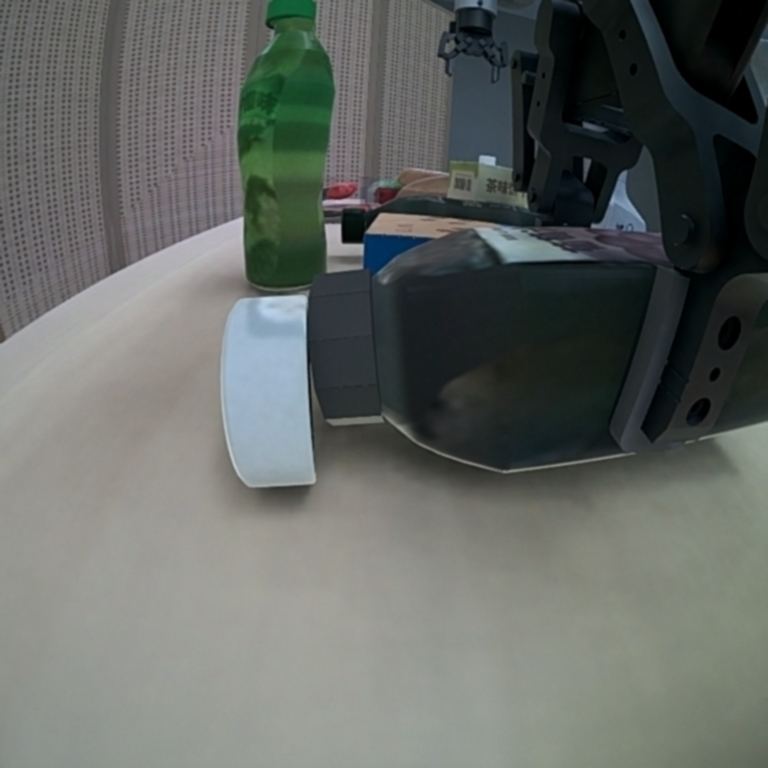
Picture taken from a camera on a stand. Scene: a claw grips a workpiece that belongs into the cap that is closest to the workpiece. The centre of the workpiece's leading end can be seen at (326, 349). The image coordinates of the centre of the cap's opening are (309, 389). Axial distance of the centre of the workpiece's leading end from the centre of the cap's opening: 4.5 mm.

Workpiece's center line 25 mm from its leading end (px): (429, 339)
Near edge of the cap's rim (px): (306, 395)
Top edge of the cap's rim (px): (306, 305)
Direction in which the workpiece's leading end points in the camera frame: [-0.99, 0.08, 0.05]
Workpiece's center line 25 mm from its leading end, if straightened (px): (426, 345)
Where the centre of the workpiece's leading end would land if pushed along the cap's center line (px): (308, 349)
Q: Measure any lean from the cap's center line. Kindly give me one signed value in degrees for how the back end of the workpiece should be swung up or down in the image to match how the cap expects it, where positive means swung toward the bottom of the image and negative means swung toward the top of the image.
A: +3°
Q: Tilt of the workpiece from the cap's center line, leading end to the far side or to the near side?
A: Far side
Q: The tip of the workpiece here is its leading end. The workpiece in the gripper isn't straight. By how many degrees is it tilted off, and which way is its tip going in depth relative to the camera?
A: 13°, tip away from the camera
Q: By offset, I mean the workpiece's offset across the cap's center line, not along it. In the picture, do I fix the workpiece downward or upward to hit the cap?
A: Fix it downward in the picture.
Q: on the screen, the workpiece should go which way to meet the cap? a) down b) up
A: a
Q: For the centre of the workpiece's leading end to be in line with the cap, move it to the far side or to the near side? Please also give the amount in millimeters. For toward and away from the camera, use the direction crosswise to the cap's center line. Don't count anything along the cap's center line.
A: Can't tell exactly from this view: probably between 11.0 mm to the near side and 5.0 mm to the far side. A closer look or another angle would help.
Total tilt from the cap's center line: 13 degrees
